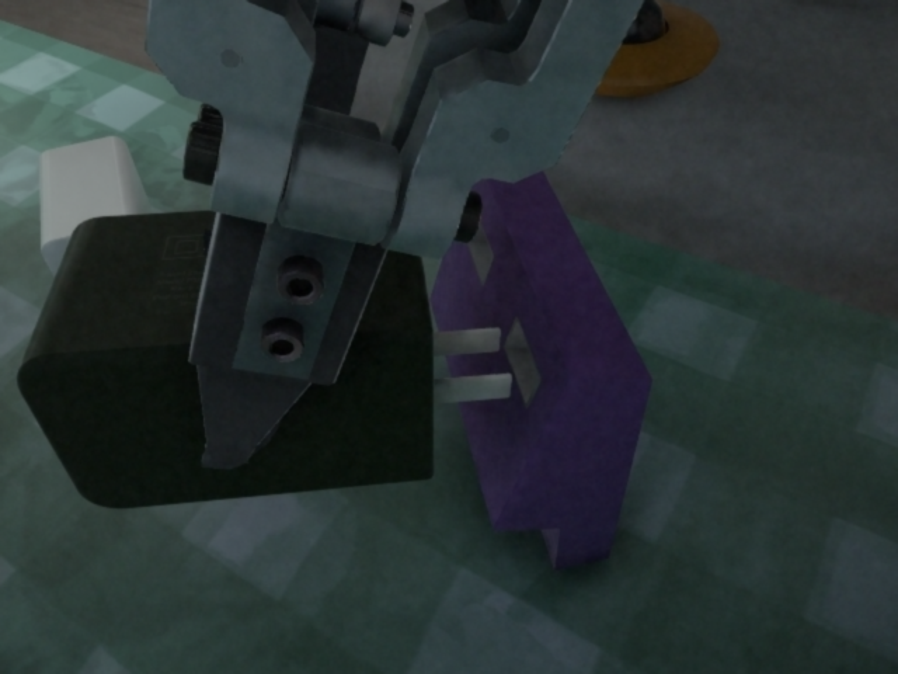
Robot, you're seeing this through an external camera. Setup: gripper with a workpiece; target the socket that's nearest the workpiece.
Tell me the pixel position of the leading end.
(505, 361)

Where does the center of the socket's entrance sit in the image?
(521, 361)

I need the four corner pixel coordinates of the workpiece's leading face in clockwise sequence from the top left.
(500, 325), (512, 376), (510, 398), (498, 347)

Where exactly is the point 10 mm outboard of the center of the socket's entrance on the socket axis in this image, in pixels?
(475, 360)

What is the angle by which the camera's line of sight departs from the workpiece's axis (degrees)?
81°

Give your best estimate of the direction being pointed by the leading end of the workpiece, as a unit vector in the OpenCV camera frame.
[0.99, -0.08, 0.09]

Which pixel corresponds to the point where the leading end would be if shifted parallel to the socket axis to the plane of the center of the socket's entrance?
(525, 362)

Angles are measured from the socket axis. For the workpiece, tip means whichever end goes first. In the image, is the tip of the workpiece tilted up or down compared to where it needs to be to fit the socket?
up

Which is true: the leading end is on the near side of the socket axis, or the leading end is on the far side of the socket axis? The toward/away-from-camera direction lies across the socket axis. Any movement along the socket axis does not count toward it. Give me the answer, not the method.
near side

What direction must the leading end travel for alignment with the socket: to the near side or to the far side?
far side

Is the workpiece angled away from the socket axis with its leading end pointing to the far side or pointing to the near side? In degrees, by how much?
near side, 13°

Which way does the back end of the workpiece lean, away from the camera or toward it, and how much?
Away from the camera, 13 degrees.

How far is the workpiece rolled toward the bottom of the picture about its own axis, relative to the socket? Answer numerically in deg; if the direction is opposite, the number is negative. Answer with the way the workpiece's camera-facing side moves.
0

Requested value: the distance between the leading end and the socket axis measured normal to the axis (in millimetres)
1.7 mm
